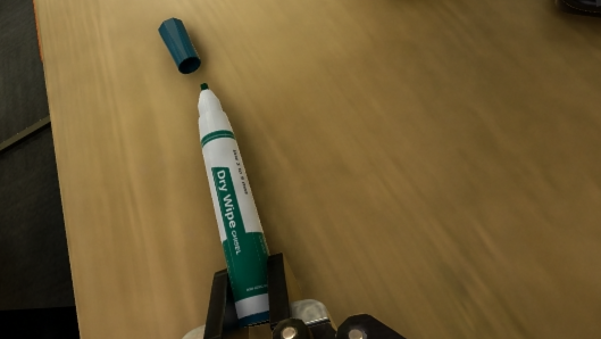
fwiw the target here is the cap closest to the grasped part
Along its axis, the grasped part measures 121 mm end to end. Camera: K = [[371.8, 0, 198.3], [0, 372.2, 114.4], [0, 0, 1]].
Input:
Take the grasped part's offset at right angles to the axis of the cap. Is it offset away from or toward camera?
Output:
Toward
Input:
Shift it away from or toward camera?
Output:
Away
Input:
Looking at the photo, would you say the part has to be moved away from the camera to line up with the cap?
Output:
Yes
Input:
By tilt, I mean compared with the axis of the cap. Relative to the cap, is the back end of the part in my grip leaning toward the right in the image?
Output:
No
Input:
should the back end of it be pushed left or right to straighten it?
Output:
right
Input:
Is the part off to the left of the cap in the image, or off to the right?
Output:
It's off to the right.
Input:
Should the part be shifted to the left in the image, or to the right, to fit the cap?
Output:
It should be shifted to the left.
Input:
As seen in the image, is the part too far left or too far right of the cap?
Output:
Too far right
